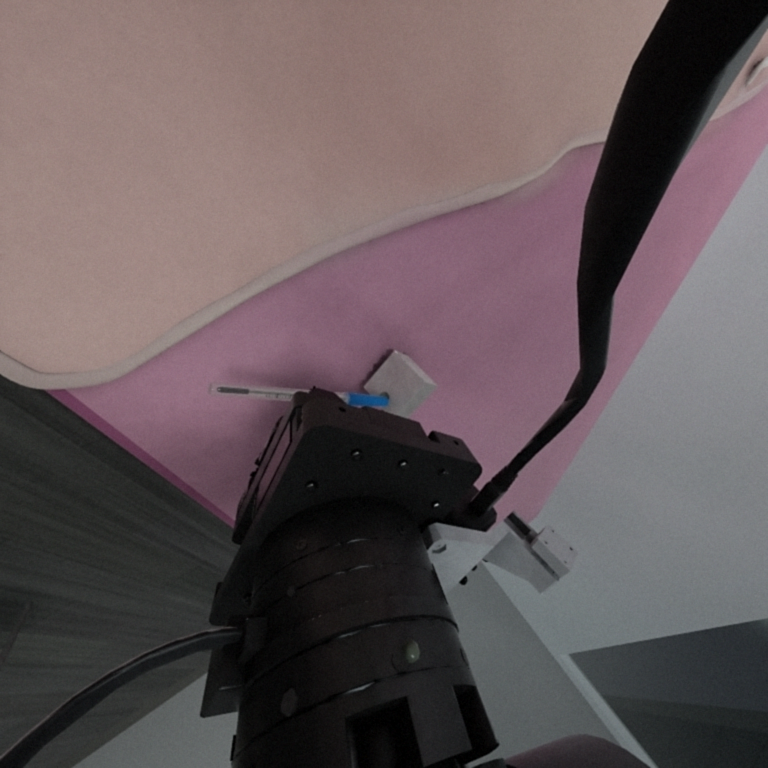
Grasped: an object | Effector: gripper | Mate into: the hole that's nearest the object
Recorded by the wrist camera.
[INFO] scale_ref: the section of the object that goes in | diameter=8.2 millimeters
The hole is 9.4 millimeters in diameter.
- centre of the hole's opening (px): [384, 397]
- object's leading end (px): [385, 401]
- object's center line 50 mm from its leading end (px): [335, 398]
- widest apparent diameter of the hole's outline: 12 px
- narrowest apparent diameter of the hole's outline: 10 px
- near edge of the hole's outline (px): [389, 397]
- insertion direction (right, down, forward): [0.48, 0.10, 0.87]
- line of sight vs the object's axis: 43 degrees
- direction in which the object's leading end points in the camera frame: [0.68, 0.10, 0.72]
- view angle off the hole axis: 29 degrees
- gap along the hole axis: 2.4 mm
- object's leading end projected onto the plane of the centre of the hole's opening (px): [387, 401]
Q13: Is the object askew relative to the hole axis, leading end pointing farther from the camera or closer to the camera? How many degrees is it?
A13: closer, 15 degrees
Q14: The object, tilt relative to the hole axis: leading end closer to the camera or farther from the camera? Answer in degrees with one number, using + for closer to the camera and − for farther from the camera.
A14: 15
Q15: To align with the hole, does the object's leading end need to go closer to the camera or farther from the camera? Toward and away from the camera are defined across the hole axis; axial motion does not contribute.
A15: farther
